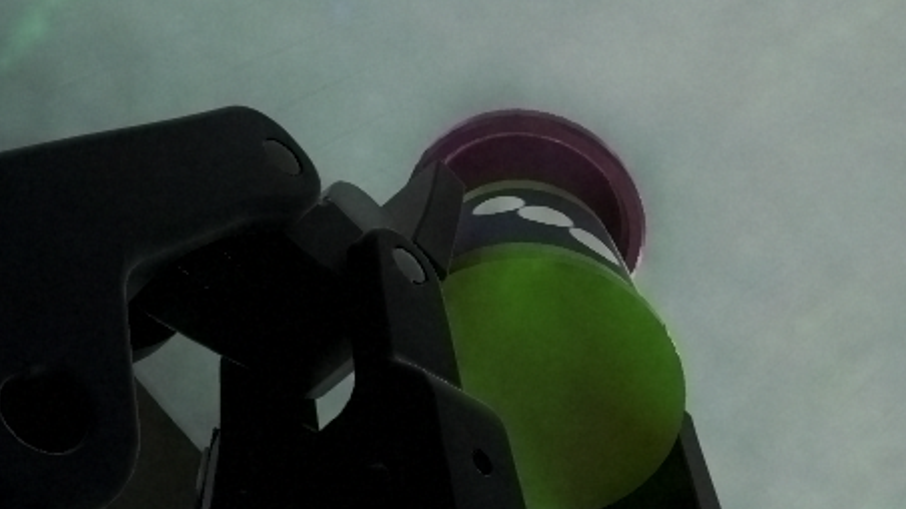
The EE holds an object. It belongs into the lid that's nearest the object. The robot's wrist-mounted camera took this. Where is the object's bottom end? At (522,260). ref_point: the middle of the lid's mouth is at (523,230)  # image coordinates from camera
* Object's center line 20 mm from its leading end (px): (521,308)
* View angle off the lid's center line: 23.6°
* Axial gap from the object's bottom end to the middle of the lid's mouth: 4.9 mm
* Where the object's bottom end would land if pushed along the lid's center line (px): (524,250)
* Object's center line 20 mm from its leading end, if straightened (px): (514,308)
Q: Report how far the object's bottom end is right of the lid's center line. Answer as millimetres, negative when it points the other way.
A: 0.9
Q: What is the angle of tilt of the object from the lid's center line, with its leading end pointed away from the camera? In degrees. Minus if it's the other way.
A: 0.6
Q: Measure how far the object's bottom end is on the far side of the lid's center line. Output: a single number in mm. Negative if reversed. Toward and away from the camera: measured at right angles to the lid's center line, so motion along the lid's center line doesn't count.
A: 4.5
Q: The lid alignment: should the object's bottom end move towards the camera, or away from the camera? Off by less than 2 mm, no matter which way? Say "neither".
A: Towards
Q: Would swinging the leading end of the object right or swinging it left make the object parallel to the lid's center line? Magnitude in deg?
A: 3.2° right
